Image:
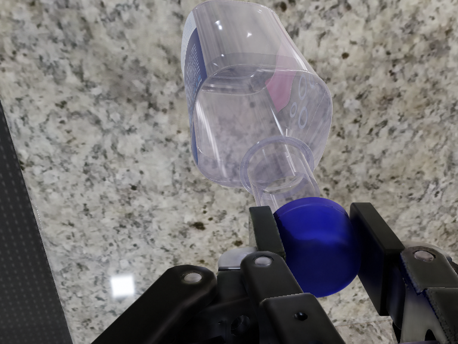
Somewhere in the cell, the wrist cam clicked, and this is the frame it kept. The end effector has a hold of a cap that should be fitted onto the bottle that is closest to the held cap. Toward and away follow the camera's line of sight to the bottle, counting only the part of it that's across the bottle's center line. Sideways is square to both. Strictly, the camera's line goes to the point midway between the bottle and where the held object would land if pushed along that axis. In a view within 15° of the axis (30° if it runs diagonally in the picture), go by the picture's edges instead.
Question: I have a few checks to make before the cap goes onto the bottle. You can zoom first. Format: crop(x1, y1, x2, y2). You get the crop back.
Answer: crop(190, 140, 370, 320)
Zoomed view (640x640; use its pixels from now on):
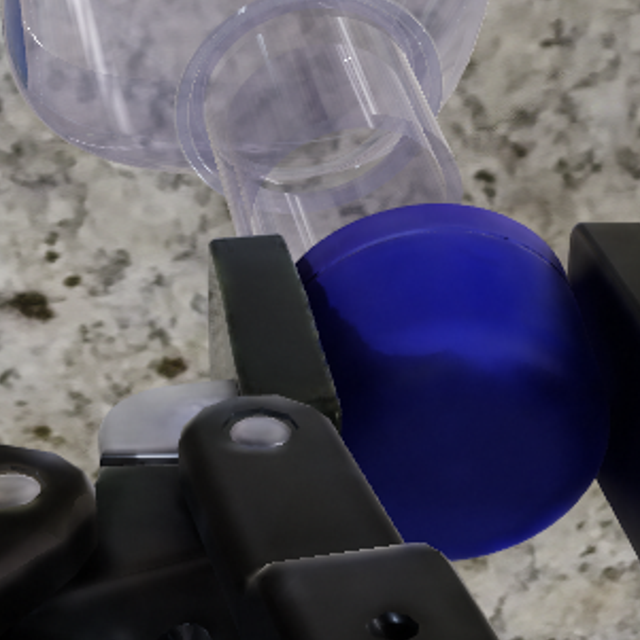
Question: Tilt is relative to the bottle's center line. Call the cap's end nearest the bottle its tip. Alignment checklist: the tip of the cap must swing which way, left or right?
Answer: left
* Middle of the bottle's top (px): (349, 209)
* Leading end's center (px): (417, 322)
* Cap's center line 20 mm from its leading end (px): (458, 470)
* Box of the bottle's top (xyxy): [234, 114, 463, 297]
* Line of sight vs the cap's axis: 43°
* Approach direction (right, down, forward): [-0.13, -0.55, 0.82]
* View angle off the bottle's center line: 40°
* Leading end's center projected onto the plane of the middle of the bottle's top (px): (370, 204)
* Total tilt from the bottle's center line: 4°
